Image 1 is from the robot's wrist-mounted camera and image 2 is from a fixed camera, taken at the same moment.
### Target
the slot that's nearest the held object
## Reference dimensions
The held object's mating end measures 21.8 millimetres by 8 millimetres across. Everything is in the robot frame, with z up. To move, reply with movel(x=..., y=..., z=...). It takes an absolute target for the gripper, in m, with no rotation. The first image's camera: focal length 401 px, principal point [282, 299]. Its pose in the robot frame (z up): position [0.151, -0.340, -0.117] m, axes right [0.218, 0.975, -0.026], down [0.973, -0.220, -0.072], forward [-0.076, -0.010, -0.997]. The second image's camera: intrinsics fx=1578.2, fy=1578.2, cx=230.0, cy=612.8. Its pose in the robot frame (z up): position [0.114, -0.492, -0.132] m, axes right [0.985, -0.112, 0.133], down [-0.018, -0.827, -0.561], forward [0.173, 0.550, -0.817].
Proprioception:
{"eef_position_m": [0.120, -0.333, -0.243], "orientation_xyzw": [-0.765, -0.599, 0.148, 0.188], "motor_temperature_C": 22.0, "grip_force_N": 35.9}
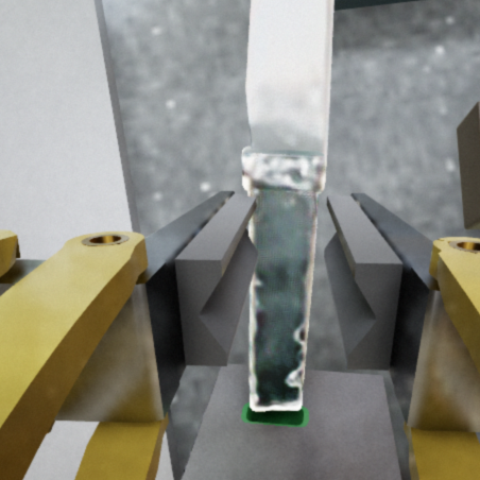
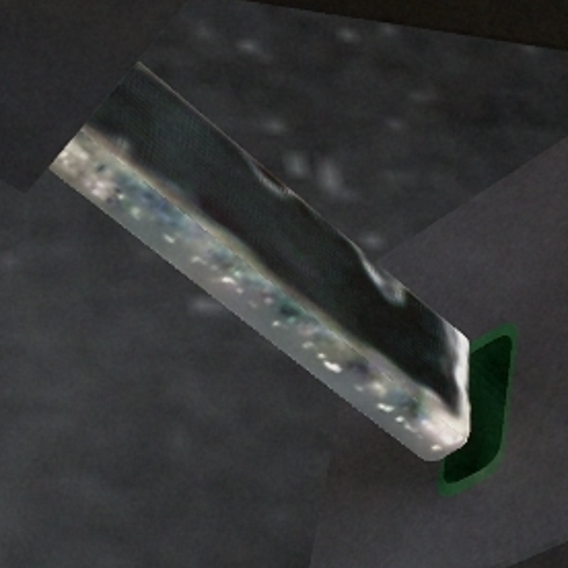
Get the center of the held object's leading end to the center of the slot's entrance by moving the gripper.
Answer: movel(x=0.123, y=-0.334, z=-0.243)
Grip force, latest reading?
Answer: 35.9 N
